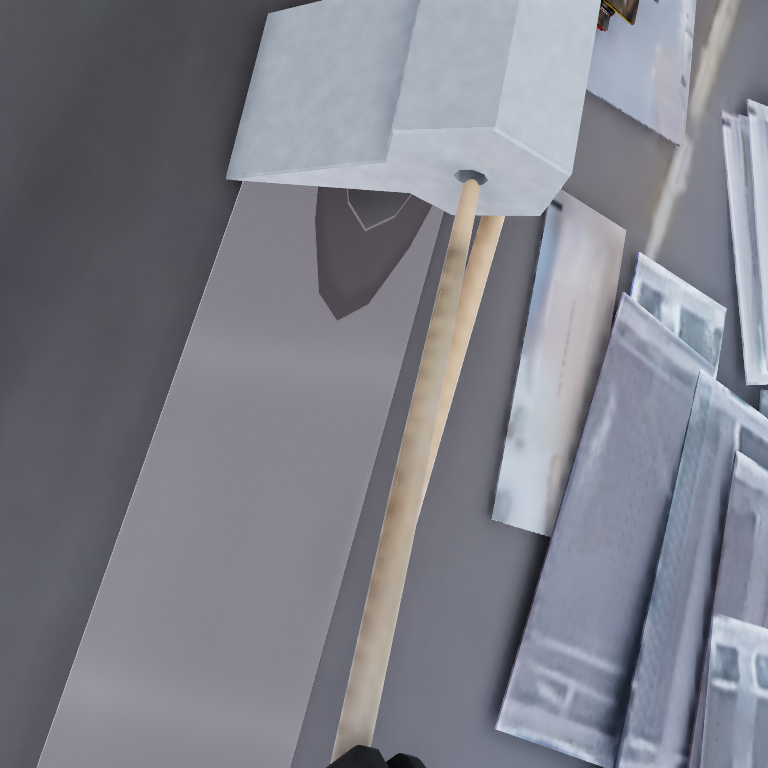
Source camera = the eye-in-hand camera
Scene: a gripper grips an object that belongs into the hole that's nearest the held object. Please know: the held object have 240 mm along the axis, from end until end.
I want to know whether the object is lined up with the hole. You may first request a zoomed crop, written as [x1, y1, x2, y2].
[360, 130, 540, 310]
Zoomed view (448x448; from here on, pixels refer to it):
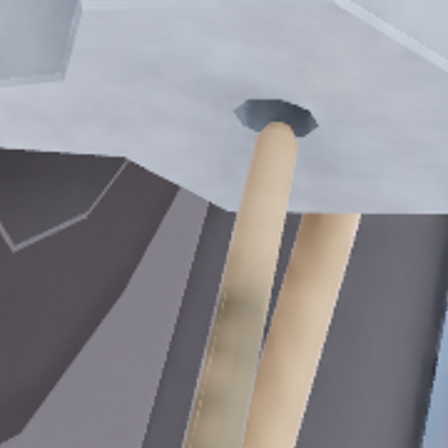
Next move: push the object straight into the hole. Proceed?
No. Swing the object's back end 8 degrees further from the camera, pivoting on its leading end. Shift the object 2.4 mm further from the camera. Then push it straight in.
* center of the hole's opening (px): (276, 118)
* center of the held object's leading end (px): (279, 129)
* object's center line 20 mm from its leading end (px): (228, 369)
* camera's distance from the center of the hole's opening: 17.2 cm
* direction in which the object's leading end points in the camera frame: [0.21, -0.91, 0.35]
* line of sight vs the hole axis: 64 degrees
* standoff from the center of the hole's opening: 2.0 mm
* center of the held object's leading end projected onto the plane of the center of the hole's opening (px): (284, 104)
